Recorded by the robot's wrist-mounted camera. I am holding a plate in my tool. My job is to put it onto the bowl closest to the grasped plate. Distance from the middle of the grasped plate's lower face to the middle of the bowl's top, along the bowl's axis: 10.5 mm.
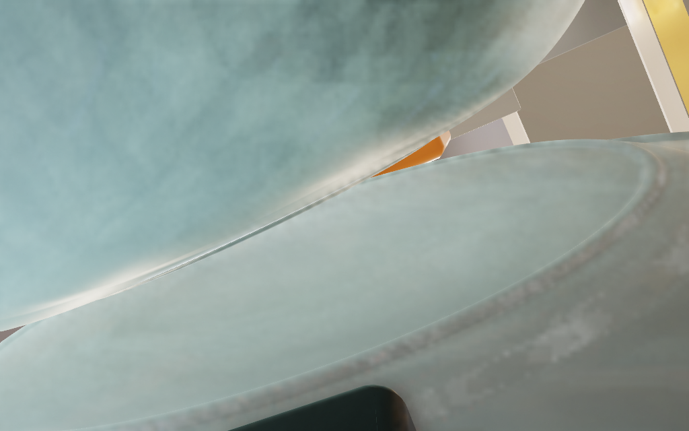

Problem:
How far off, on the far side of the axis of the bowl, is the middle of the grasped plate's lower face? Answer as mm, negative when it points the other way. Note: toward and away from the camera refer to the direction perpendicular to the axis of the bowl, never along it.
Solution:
3.4
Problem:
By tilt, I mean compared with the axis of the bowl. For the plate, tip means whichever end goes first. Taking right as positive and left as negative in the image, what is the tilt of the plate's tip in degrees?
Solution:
6°
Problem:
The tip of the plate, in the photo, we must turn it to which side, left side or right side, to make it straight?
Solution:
left
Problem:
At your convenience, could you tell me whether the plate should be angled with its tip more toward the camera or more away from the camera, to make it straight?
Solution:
Away
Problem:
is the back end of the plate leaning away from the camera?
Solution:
yes
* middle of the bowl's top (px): (262, 208)
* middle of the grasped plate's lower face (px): (298, 252)
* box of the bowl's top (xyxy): [61, 118, 456, 309]
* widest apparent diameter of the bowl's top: 436 px
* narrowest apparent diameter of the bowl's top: 37 px
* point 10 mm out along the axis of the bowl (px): (286, 258)
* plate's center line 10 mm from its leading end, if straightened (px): (321, 300)
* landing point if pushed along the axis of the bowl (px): (274, 201)
